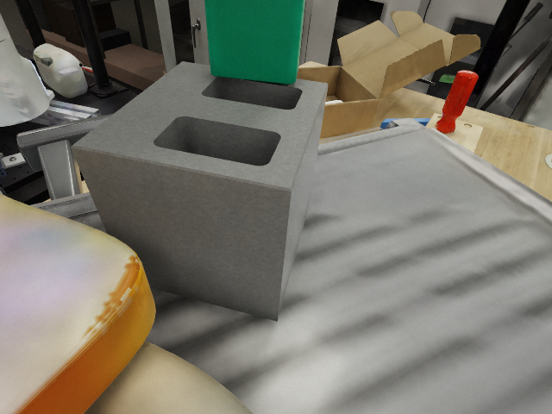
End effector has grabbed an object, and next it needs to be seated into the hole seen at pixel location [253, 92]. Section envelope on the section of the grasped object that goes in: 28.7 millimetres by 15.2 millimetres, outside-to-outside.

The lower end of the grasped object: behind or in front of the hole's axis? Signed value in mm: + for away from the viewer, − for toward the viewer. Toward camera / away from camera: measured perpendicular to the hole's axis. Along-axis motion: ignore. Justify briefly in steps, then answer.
Leading end at (255, 71), hole at (253, 92)
Gap along the axis ≈ 0.9 mm
Pushed straight in, it lands at (255, 73)
Its miss has a component of 18.3 px away from the viewer
Scale that way ≈ 1.25 px/mm
Offset = 18.3 / 1.25 = 14.6 mm
Answer: 14.6
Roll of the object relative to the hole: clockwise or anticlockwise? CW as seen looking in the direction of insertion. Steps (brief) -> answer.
Across its leading end, its midline runs from (214, 66) to (297, 75)
Matched to the hole, that would run from (216, 64) to (296, 77)
So it's rolled about 7° anticlockwise
Answer: Anticlockwise
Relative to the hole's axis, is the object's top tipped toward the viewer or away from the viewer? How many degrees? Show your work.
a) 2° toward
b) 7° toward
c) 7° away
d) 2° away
If it were straight, the object would be seen about 69° from end-on
It's seen about 67° from end-on
Its top leans 69 - 67 = 2° toward the viewer, so its leading end points away from the viewer
Answer: a
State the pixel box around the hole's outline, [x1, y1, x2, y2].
[198, 75, 303, 111]
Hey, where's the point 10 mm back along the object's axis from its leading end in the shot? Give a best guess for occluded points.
(255, 40)
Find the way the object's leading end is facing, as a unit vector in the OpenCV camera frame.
[-0.05, 0.71, 0.71]
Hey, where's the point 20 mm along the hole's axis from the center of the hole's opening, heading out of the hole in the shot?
(253, 21)
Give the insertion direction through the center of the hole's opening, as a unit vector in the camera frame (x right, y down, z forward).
[-0.05, 0.73, 0.68]
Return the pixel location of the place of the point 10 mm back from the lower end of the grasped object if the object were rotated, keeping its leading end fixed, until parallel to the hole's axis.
(256, 40)
